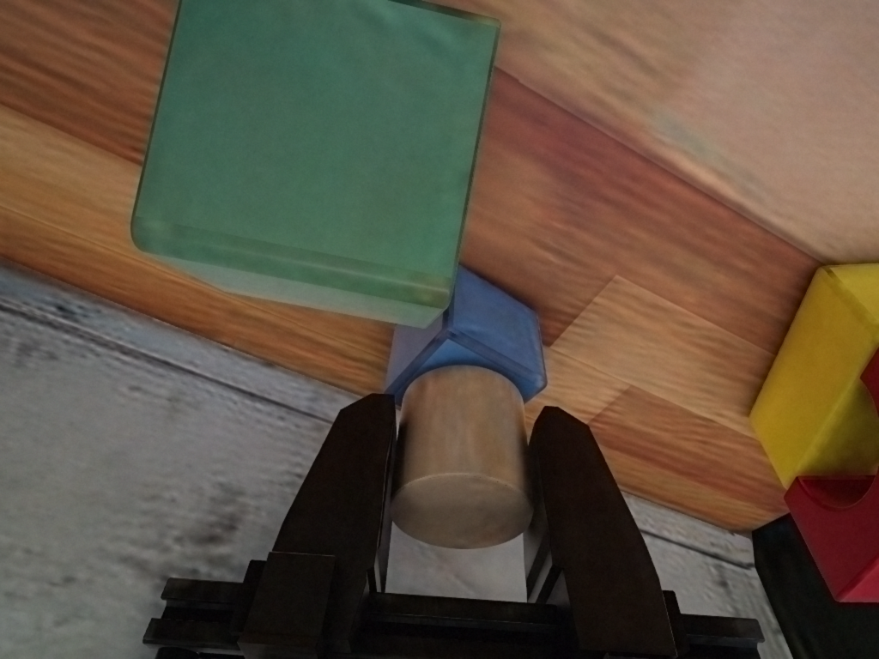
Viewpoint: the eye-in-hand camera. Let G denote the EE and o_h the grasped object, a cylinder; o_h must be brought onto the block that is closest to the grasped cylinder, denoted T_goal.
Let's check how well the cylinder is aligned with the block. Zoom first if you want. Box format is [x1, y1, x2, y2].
[300, 270, 610, 580]
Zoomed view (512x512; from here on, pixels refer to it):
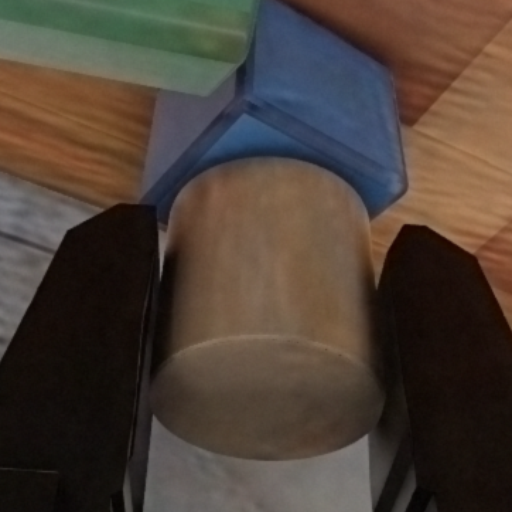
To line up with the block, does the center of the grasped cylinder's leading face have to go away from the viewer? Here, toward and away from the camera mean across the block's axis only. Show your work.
Leading end at (268, 224), block at (270, 204)
Gap along the axis ≈ 1.9 mm
Pushed straight on, it lands at (268, 214)
Its miss has a component of 10.6 px away from the viewer
Scale that way ≈ 4.52 px/mm
Offset = 10.6 / 4.52 = 2.3 mm
So: No
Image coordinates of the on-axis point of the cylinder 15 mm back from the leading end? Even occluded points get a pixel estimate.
(267, 310)
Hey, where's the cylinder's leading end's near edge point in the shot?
(270, 153)
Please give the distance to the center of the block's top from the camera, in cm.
12.5 cm
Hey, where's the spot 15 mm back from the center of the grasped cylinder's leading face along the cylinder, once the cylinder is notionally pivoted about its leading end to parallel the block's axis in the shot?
(266, 310)
